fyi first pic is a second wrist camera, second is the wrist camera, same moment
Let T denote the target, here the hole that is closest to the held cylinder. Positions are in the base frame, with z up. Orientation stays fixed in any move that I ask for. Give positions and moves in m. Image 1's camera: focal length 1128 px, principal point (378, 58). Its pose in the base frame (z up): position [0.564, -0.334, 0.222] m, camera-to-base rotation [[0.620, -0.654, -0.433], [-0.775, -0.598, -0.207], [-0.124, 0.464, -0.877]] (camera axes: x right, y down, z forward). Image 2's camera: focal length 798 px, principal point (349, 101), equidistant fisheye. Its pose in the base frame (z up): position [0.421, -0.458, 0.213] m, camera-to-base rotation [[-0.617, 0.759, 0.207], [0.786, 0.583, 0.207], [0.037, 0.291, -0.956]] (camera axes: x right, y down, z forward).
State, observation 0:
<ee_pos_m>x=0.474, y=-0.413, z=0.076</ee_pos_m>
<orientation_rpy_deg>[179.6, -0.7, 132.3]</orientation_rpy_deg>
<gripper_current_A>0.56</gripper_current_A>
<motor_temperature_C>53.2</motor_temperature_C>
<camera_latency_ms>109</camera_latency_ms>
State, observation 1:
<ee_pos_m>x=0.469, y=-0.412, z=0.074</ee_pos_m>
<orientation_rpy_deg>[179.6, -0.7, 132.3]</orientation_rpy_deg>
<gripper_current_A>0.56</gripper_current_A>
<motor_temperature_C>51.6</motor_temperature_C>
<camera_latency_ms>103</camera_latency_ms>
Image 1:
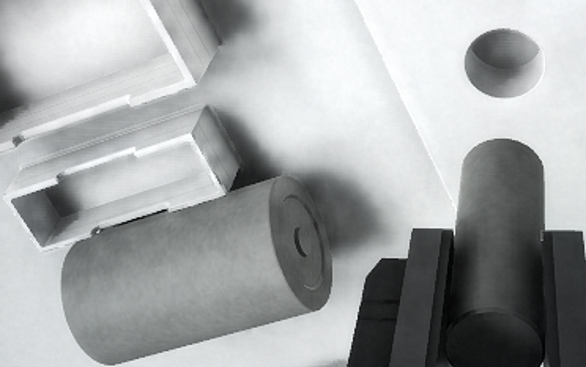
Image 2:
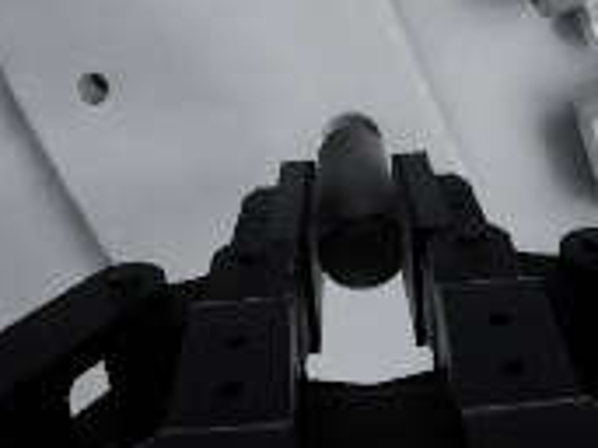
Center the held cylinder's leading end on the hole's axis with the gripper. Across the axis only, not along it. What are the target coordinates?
x=0.474, y=-0.407, z=0.074
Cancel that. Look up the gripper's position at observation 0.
x=0.474, y=-0.413, z=0.076
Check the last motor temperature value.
51.6 C
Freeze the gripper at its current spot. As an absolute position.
x=0.469, y=-0.412, z=0.074
